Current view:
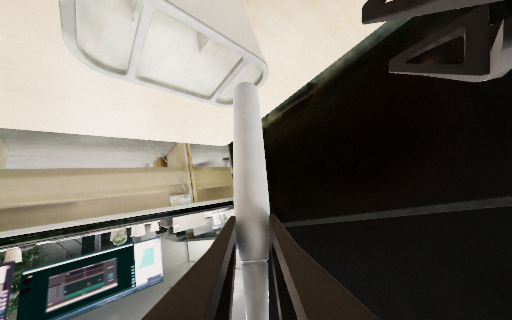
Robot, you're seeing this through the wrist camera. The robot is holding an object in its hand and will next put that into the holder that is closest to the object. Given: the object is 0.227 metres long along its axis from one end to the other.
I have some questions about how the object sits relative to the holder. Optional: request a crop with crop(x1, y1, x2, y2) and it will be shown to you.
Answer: crop(170, 0, 370, 200)
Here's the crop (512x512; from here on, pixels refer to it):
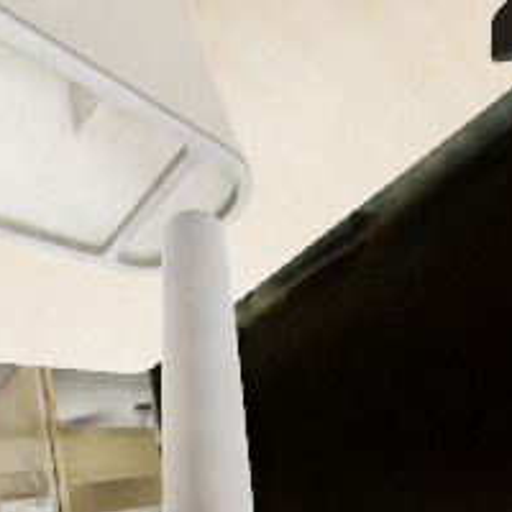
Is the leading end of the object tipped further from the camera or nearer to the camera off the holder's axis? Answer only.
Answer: further
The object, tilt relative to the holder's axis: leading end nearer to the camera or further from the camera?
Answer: further
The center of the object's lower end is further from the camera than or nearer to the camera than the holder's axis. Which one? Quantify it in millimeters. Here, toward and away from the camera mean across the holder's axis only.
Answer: 12 mm nearer
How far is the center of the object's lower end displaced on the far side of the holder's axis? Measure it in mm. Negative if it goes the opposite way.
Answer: -12
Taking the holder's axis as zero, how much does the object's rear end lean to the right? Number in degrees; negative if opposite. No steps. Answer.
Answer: -8
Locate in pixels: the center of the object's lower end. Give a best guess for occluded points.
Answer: (193, 234)
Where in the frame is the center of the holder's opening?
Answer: (180, 226)
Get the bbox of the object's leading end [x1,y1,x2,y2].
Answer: [162, 207, 225, 259]
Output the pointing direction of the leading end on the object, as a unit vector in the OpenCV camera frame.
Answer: [-0.06, -0.87, 0.49]
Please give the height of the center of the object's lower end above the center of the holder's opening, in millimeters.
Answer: 15
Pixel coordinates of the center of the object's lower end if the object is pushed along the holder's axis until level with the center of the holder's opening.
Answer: (186, 204)
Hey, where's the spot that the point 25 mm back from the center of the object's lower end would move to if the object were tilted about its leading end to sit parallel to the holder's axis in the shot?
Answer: (207, 290)
